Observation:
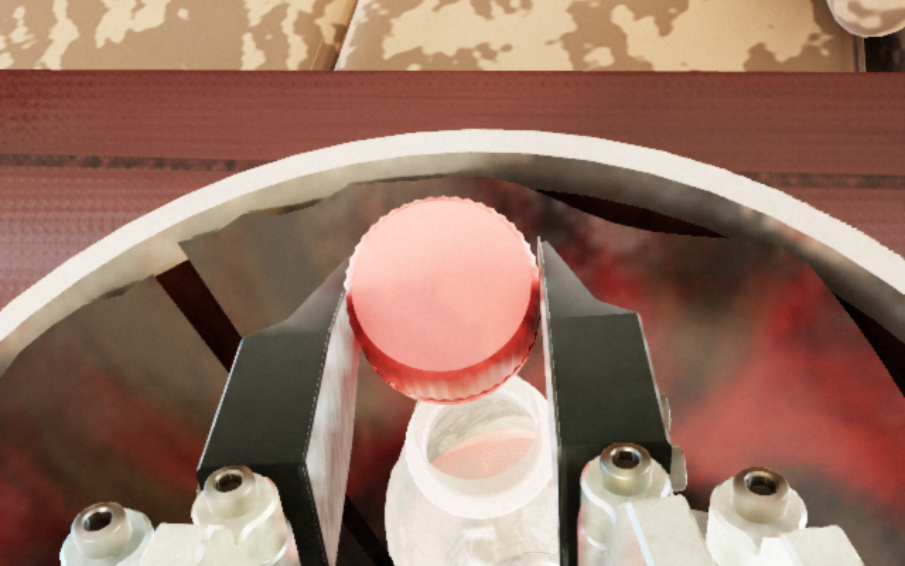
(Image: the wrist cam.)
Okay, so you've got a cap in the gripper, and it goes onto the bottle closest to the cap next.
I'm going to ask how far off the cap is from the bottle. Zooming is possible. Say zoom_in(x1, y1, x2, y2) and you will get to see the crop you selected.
zoom_in(170, 76, 660, 566)
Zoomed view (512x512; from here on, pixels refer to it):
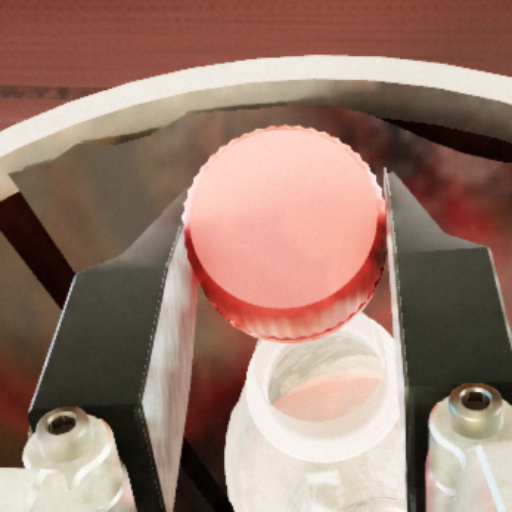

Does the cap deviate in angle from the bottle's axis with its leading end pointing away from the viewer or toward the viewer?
away

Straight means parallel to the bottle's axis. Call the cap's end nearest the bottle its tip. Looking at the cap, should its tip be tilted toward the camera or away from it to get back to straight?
toward

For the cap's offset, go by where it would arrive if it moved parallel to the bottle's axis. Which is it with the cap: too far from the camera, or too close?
Too far from the camera, 4 mm.
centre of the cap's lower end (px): (290, 250)
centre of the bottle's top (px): (325, 380)
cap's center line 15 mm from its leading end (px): (284, 221)
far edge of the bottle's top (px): (304, 310)
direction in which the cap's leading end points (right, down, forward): [0.06, 0.32, 0.95]
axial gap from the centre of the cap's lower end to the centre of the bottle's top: 45 mm
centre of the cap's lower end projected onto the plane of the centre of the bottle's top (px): (323, 362)
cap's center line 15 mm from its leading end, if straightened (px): (275, 199)
